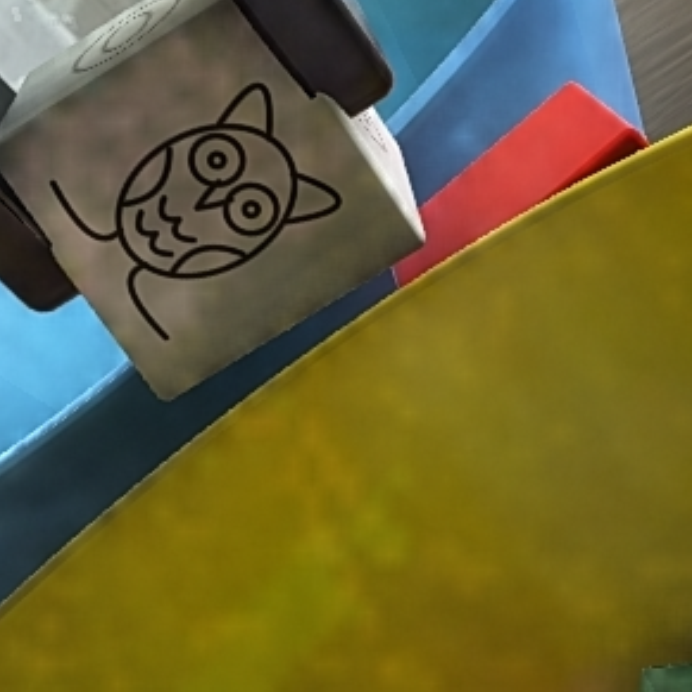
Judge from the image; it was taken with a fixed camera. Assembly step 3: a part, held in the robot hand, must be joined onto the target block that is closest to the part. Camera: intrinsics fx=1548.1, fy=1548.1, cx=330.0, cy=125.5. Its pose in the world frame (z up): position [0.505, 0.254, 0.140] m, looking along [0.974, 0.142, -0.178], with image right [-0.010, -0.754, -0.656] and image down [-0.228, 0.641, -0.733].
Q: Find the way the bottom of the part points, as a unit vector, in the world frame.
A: [0.06, 0.15, -0.99]
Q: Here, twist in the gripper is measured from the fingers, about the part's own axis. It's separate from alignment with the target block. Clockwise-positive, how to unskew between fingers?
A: +2°
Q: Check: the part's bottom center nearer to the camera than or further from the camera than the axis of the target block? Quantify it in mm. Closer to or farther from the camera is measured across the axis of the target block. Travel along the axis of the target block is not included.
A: 1.9 mm nearer
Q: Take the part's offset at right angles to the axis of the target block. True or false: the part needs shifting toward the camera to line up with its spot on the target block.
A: False
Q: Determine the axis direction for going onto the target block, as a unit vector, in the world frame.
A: [0.00, 0.00, -1.00]
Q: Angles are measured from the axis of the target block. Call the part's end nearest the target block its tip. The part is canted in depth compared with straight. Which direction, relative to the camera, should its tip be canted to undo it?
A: Toward the camera
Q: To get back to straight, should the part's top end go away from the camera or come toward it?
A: Away
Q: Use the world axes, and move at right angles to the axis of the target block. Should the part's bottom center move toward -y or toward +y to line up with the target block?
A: -y
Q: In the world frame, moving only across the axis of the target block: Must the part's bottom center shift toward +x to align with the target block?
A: Yes
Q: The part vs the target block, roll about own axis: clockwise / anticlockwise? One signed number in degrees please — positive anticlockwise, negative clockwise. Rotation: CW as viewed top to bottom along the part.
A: -4
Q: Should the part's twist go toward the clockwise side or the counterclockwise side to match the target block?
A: counterclockwise
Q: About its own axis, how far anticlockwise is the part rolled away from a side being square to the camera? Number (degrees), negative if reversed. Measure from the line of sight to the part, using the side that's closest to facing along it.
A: -11
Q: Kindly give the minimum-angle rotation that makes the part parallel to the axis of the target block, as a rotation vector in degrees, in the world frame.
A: [-9, 3, 0]
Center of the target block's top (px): [494, 187]
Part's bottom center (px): [292, 270]
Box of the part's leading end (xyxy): [162, 151, 431, 409]
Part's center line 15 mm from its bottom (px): [210, 152]
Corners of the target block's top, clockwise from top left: [378, 240], [571, 75], [634, 123], [403, 319]
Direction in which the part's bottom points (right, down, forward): [0.54, 0.80, 0.26]
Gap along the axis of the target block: 8.4 mm
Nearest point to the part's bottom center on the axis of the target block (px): [442, 129]
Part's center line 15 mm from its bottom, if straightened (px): [193, 162]
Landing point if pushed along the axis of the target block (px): [346, 328]
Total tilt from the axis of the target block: 9°
